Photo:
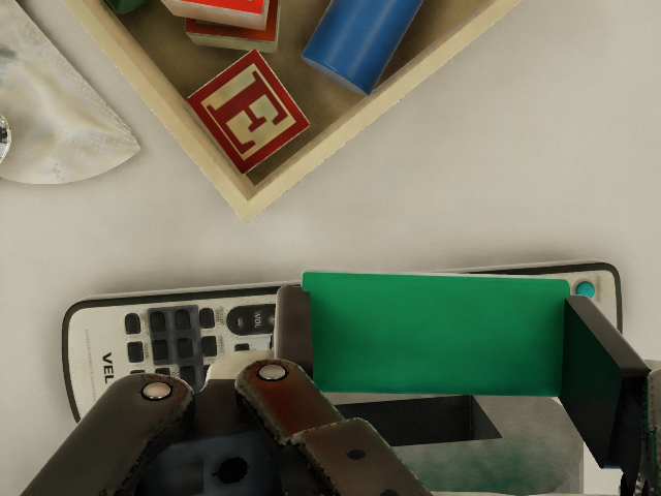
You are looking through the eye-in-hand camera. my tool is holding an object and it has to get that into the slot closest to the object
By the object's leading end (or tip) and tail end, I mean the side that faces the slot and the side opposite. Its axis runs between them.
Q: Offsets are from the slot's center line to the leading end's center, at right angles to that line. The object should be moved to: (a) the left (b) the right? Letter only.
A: a
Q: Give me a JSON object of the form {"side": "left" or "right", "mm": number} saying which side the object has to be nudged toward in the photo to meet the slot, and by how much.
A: {"side": "left", "mm": 15}
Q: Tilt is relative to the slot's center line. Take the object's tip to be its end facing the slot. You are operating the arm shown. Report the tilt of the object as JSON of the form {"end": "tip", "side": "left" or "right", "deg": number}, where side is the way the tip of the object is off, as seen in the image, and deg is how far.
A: {"end": "tip", "side": "left", "deg": 4}
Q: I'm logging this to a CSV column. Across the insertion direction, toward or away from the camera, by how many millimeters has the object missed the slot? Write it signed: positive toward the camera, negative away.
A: 10
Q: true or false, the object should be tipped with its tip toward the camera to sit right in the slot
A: false
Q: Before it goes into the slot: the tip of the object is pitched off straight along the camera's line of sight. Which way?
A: Toward the lens
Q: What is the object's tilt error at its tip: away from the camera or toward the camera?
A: The tip is off by 9° toward the camera.
